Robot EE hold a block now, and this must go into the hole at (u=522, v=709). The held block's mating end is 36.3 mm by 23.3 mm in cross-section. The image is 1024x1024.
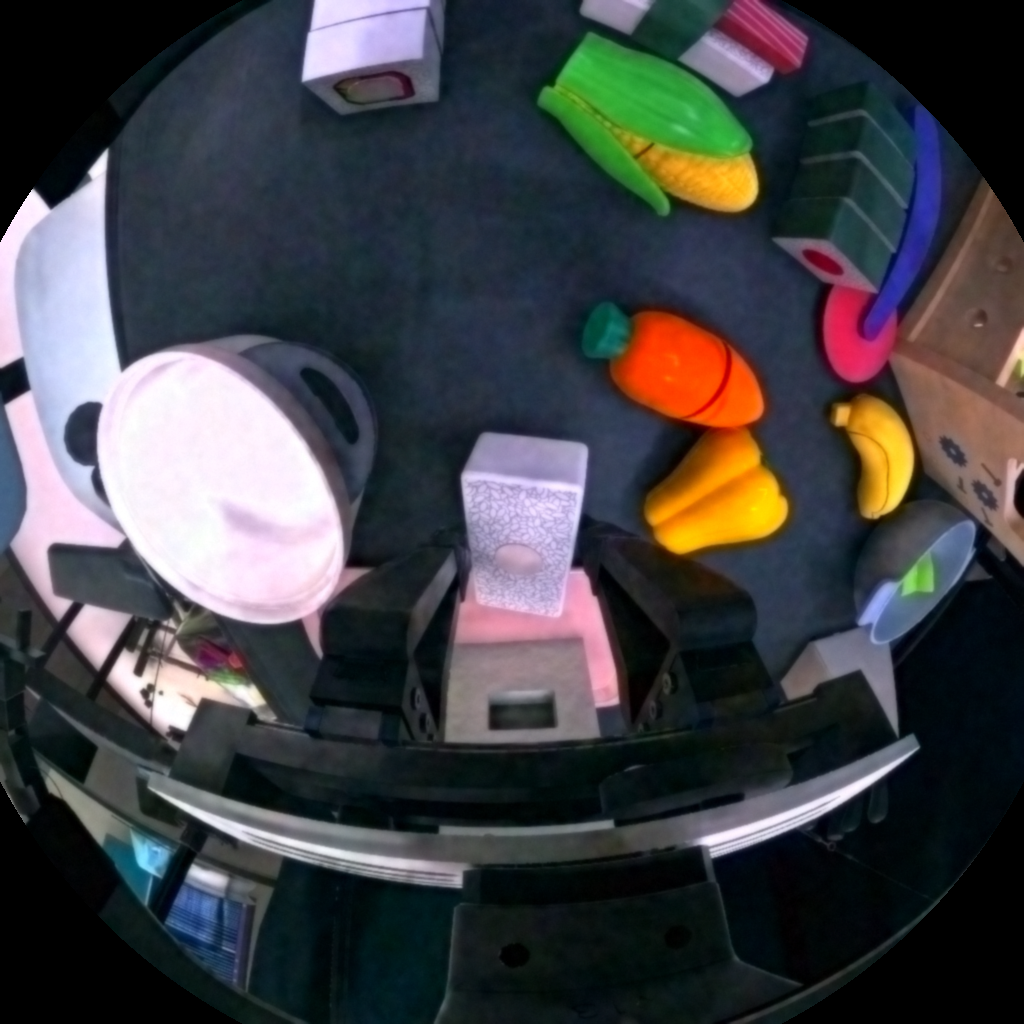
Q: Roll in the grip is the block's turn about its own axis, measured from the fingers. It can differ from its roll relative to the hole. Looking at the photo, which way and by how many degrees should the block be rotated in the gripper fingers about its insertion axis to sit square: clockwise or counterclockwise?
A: counterclockwise, 13°
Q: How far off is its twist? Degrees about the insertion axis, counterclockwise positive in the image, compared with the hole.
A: -13
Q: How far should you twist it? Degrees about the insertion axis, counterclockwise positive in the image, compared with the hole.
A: +13
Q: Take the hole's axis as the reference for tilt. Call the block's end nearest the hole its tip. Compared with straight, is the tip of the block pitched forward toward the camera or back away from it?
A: The tip is pitched back away from the camera.
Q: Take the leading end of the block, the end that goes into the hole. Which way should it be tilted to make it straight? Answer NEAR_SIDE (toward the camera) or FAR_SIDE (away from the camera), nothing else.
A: NEAR_SIDE
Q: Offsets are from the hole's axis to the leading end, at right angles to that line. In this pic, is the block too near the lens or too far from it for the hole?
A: Too far
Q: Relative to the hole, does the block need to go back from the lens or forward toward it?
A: Forward toward the lens, 18.6 mm.
